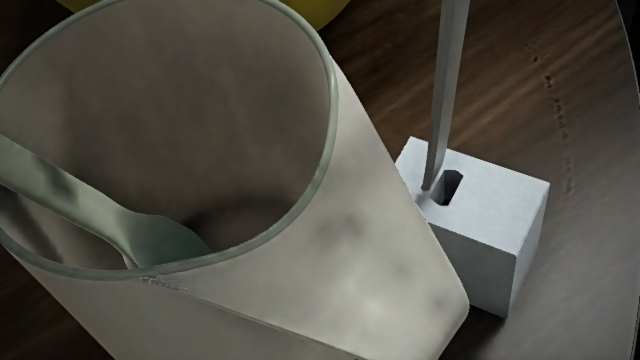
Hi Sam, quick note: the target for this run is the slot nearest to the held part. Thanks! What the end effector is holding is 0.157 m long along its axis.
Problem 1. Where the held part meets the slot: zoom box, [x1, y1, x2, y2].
[370, 90, 500, 220]
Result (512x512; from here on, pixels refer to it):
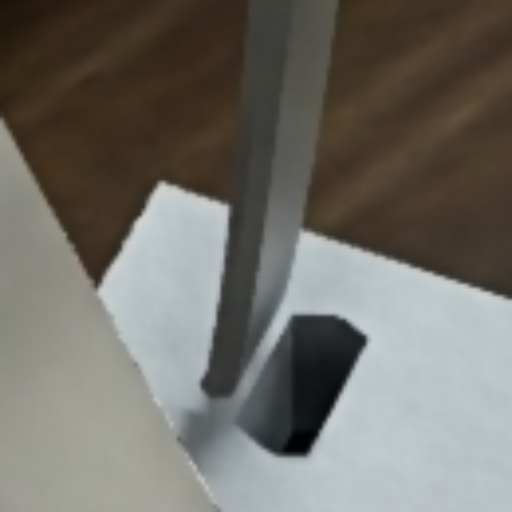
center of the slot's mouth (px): [300, 382]
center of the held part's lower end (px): [240, 349]
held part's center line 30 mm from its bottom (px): [272, 103]
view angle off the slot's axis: 34°
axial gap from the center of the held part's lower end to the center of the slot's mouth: 3.5 mm
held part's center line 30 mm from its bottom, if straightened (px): [231, 78]
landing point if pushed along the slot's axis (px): [241, 376]

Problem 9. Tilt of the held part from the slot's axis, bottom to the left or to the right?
left

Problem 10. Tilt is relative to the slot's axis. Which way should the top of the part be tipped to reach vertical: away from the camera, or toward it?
away

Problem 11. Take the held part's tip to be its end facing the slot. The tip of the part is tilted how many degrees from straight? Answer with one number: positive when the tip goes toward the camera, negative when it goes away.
-4°

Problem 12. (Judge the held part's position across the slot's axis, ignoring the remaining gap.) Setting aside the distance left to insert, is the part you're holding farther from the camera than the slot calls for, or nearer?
Farther

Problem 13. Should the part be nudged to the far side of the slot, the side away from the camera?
No
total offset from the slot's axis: 4.3 mm
